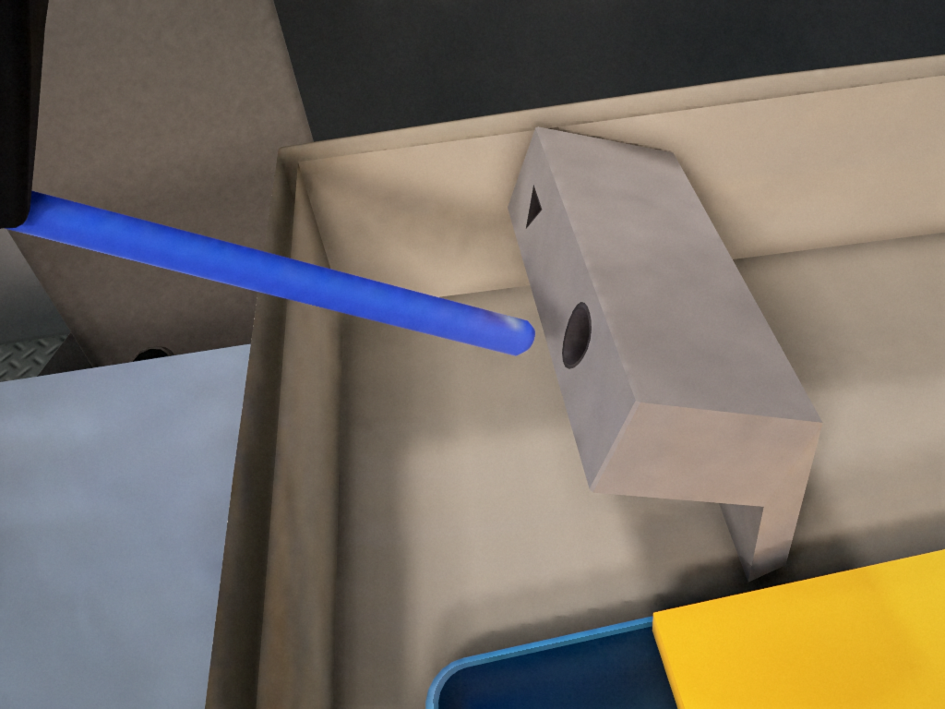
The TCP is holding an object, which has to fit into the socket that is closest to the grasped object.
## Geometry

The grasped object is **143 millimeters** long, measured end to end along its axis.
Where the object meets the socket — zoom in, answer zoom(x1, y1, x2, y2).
zoom(370, 240, 690, 560)
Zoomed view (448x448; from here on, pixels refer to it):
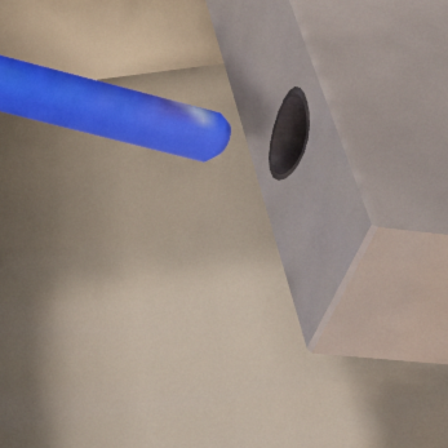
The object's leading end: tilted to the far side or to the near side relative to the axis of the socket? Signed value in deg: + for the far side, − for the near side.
1
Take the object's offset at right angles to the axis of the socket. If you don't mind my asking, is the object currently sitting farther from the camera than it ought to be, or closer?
closer
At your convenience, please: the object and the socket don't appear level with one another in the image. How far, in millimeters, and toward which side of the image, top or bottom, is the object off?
Toward the bottom, 2 mm
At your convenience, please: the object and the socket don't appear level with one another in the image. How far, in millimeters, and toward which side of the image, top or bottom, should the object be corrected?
Toward the top, 2 mm
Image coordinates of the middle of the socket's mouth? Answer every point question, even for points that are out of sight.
[288, 137]
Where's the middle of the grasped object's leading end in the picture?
[225, 141]
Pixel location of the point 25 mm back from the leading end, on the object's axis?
[46, 95]
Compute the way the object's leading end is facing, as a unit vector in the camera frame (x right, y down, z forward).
[0.93, 0.23, 0.30]
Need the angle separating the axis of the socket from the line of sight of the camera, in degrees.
68°
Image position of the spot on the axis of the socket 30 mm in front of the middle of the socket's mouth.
[76, 110]
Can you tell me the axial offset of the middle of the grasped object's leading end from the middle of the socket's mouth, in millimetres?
10 mm
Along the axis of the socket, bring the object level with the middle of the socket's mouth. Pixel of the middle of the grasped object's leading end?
[297, 150]
